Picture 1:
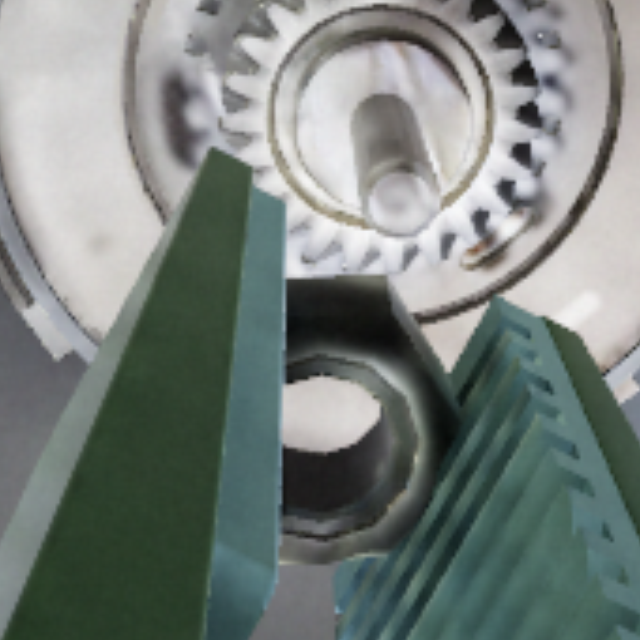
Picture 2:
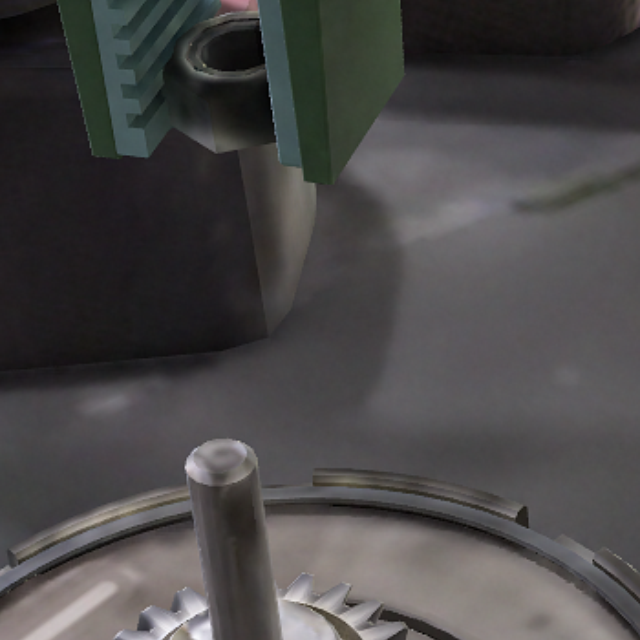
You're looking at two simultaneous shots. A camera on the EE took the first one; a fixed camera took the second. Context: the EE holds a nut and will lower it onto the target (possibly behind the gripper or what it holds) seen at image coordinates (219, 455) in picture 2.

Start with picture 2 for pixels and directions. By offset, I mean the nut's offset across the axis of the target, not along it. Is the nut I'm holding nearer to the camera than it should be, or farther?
It's nearer than it should be.
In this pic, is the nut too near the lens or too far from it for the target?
Too near
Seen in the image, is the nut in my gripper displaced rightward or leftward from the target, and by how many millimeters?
Rightward, 9 mm
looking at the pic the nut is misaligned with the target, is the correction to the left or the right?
to the left
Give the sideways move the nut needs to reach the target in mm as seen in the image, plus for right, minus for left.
-9 mm
